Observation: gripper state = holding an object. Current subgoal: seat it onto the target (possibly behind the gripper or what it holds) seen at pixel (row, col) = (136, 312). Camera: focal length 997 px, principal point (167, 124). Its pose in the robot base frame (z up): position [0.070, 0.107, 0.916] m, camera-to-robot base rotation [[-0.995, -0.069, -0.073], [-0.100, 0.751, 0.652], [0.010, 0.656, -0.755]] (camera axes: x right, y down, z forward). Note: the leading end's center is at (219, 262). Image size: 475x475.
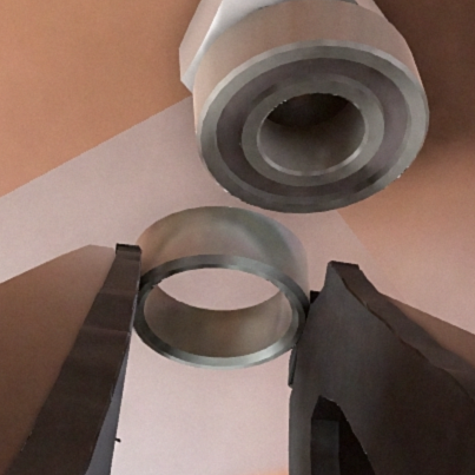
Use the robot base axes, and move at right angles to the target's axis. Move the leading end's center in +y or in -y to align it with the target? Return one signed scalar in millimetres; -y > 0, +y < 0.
14.7
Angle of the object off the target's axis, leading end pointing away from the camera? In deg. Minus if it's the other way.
-1
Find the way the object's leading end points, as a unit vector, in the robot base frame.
[-0.07, -0.03, -1.00]
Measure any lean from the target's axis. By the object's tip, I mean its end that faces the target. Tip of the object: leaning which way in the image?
Right
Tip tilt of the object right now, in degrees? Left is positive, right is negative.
-5°
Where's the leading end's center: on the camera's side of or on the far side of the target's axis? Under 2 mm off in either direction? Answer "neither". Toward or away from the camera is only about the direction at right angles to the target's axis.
Far side
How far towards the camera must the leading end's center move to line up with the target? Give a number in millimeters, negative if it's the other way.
12.6
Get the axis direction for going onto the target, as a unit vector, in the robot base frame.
[0.00, 0.00, -1.00]
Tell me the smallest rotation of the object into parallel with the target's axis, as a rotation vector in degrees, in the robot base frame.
[2, -4, 0]
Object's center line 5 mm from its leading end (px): (217, 302)
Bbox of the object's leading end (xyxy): [131, 201, 308, 316]
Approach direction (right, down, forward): [-0.01, -0.66, 0.75]
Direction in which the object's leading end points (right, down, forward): [0.07, -0.67, 0.74]
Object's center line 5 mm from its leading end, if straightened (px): (222, 302)
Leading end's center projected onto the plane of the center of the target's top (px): (218, 239)
